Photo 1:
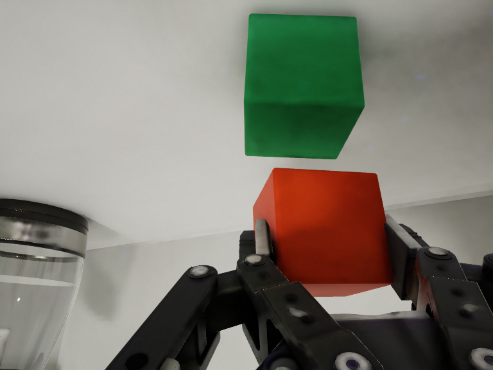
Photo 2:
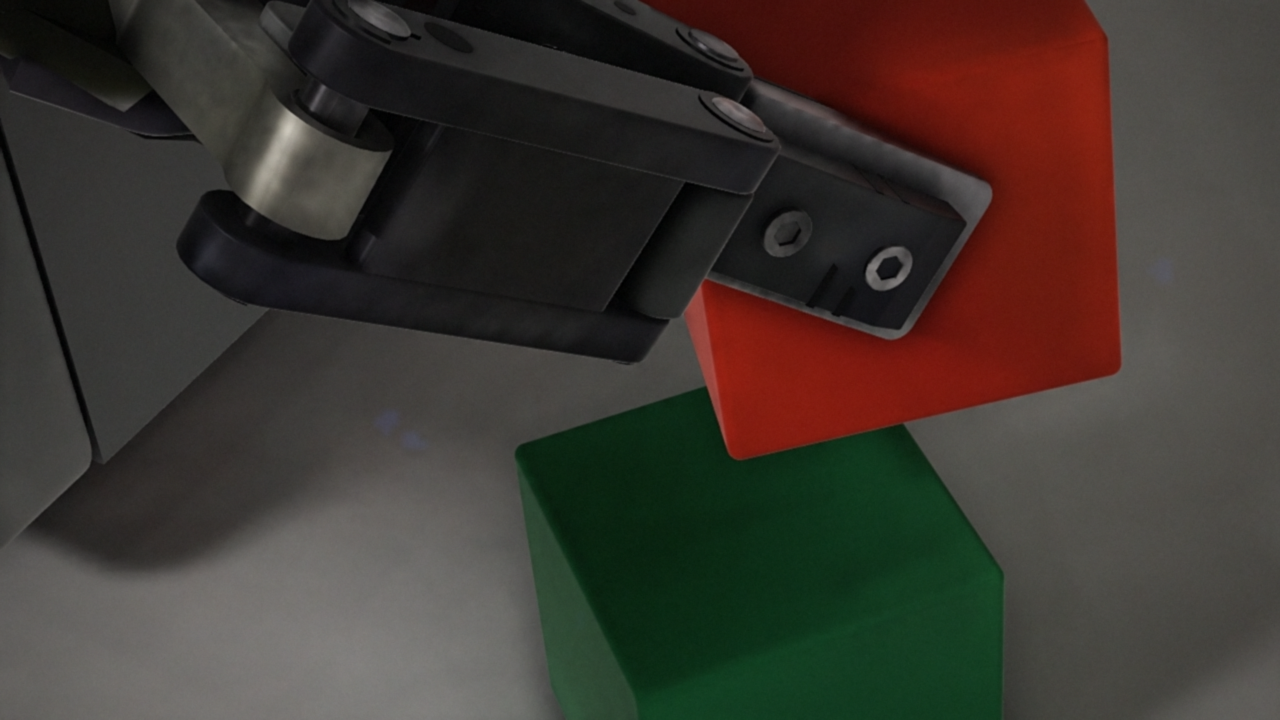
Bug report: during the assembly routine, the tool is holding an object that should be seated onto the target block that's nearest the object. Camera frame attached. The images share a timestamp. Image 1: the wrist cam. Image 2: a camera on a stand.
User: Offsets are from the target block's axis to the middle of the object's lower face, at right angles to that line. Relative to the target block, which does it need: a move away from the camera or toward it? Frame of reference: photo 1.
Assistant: toward

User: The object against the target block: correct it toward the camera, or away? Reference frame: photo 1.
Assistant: toward the camera

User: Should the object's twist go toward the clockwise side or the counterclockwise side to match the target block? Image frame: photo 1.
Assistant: counterclockwise

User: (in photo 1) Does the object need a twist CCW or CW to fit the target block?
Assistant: It needs a 9.9° twist CCW.

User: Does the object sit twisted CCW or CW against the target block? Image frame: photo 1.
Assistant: It sits twisted 9.9° CW.

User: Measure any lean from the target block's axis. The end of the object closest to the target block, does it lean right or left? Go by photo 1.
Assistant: It leans left.

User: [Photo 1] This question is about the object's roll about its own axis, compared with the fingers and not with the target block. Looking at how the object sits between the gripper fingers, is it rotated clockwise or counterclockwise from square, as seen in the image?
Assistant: Clockwise

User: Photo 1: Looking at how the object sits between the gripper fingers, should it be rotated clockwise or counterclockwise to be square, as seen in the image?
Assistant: Counterclockwise

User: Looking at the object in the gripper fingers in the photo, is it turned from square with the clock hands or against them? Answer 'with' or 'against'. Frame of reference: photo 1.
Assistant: with

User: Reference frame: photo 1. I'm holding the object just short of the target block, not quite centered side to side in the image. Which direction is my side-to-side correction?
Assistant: Leftward.

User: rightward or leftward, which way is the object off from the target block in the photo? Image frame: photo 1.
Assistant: rightward

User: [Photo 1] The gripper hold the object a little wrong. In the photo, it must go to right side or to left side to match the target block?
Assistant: Left side
